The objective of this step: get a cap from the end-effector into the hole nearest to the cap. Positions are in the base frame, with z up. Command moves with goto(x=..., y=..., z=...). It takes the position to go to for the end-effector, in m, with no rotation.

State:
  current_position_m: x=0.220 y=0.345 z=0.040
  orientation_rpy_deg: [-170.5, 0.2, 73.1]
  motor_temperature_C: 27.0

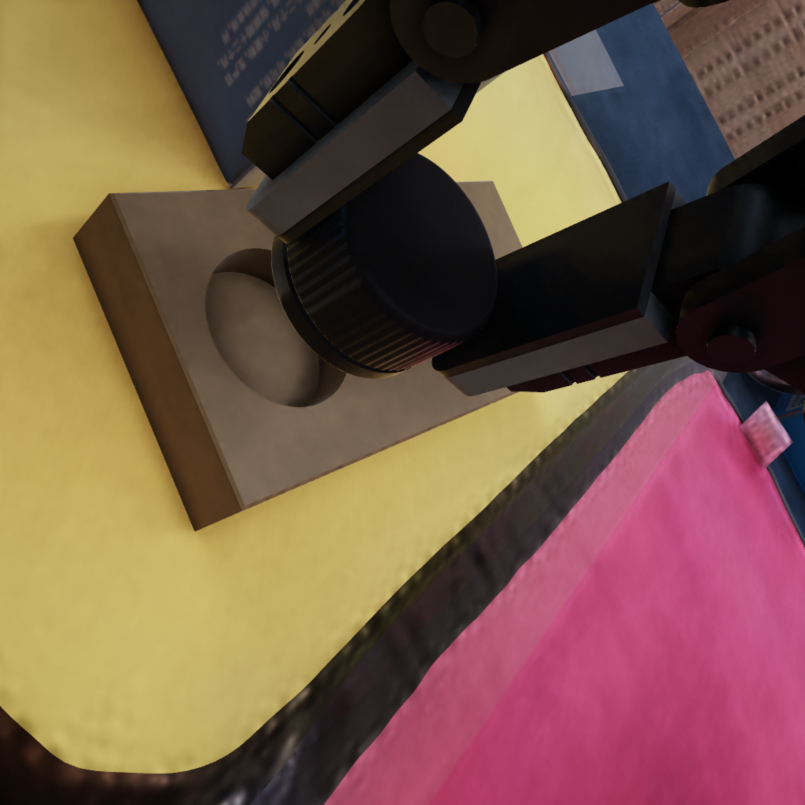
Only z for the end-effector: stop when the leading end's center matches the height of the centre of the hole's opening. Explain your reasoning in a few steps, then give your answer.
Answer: Now at x=0.220 y=0.345 z=0.040
Move by x=0.000 y=0.000 z=-0.029
x: 0.220 + 0.000 = 0.220
y: 0.345 + 0.000 = 0.345
z: 0.040 - 0.029 = 0.011
=> goto(x=0.220, y=0.345, z=0.011)
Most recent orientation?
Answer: [-170.5, 0.2, 73.1]
